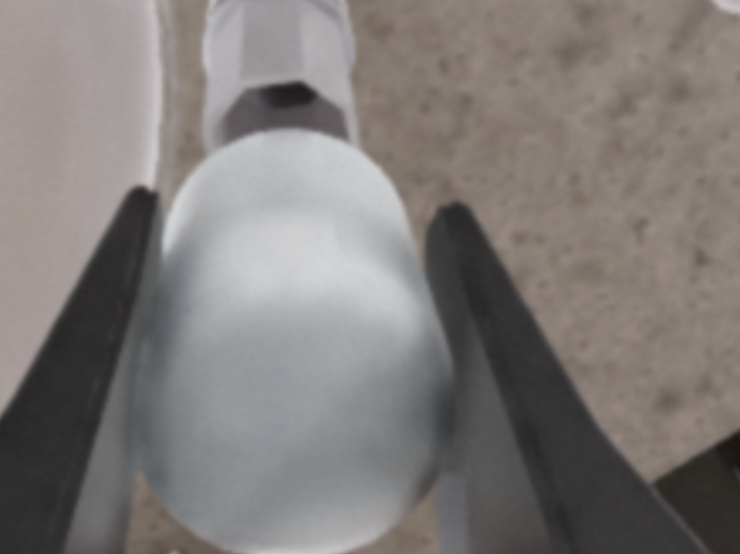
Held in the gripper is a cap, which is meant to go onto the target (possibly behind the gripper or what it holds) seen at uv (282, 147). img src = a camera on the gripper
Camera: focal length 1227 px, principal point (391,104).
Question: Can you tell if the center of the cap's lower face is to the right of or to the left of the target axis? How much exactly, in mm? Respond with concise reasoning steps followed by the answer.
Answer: Leading end at (287,238), target at (282,147)
Gap along the axis ≈ 32.2 mm
Pushed straight on, it lands at (283,141)
Its miss has a component of 1.4 px to the right
Scale that way ≈ 6.7 px/mm
Offset = 1.4 / 6.7 = 0.2 mm
=> 0.2 mm right

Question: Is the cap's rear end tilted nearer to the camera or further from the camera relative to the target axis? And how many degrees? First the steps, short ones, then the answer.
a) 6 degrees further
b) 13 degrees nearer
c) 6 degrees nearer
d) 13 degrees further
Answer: Leading end at (287,238)
30 mm back along its center line: (292,344)
If it were straight, that would be at (292,370)
The difference has a component of 25.3 px nearer to the camera
At about 8.45 px/mm, that's 25.3 / 8.45 = 3.0 mm
Its rear end leans asin(3.0 / 30) = 6° that way, so its leading end points further from the camera
=> c
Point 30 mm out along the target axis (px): (286,237)
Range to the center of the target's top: 18.5 cm
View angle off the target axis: 22 degrees
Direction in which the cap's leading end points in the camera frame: [-0.10, -0.25, 0.96]
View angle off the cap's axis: 21 degrees
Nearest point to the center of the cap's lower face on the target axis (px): (286,244)
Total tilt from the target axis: 6 degrees
